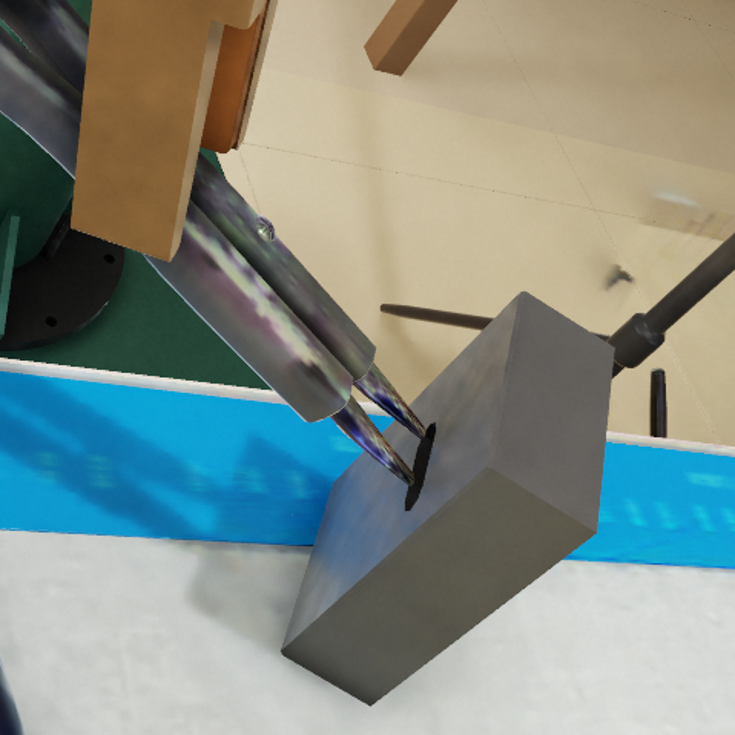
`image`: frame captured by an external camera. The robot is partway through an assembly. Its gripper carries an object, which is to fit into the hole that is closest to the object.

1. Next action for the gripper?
Swing the object's back end 14° down in the image and 13° away from the camera, pivoting on its leading end. Then guide it straight in.
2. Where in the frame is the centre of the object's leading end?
x=418, y=457
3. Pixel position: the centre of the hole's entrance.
x=420, y=465
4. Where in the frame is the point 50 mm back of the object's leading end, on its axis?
x=195, y=220
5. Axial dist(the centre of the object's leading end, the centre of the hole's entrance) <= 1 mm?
yes
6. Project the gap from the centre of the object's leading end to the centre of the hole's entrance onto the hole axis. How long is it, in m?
0.001 m
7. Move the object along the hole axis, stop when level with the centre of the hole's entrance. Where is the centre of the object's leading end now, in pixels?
x=422, y=460
